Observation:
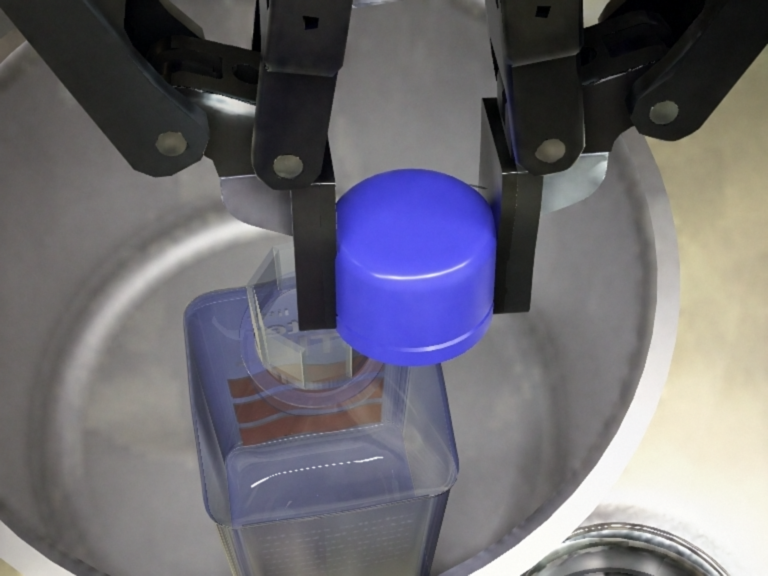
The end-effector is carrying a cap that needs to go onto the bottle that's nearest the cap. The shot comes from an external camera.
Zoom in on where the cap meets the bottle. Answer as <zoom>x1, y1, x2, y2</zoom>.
<zoom>180, 50, 650, 520</zoom>
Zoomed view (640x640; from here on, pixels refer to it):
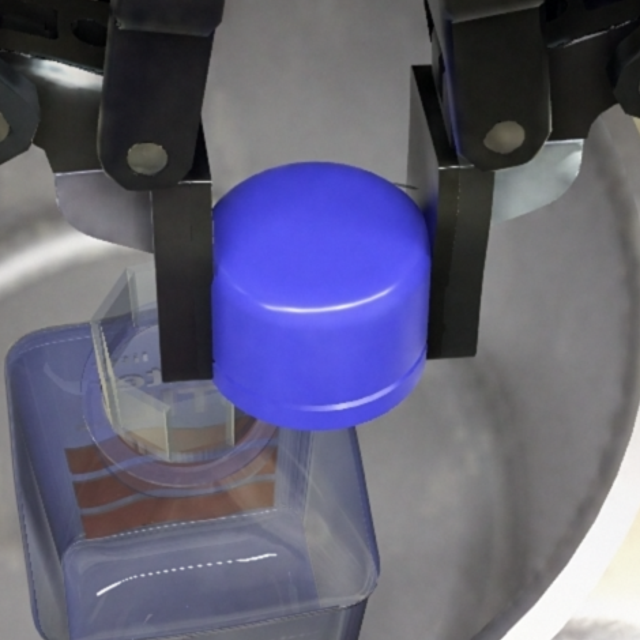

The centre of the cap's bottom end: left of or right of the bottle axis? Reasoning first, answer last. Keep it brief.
Leading end at x=315, y=345, bottle at x=179, y=331
Gap along the axis ≈ 7.8 mm
Pushed straight on, it lands at x=312, y=367
Its miss has a component of 134.0 px right
Scale that way ≈ 6.89 px/mm
Offset = 134.0 / 6.89 = 19.4 mm
Answer: right

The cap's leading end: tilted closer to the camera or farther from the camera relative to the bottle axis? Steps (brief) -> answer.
Leading end at x=315, y=345
20 mm back along its center line: x=316, y=241
If it were straight, that would be at x=321, y=280
The difference has a component of 42.5 px farther from the camera
At about 6.76 px/mm, that's 42.5 / 6.76 = 6.3 mm
Its top leans asin(6.3 / 20) = 18° that way, so its leading end points closer to the camera
Answer: closer

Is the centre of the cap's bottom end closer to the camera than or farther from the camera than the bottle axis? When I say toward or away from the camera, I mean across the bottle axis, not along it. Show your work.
Leading end at x=315, y=345, bottle at x=179, y=331
Gap along the axis ≈ 7.8 mm
Pushed straight on, it lands at x=312, y=367
Its miss has a component of 33.8 px closer to the camera
Scale that way ≈ 6.26 px/mm
Offset = 33.8 / 6.26 = 5.4 mm
Answer: closer

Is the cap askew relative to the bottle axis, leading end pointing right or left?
right
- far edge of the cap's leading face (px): x=314, y=266
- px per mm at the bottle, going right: 6.9
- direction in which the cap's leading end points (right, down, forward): [0.01, 0.69, 0.72]
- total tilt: 18°
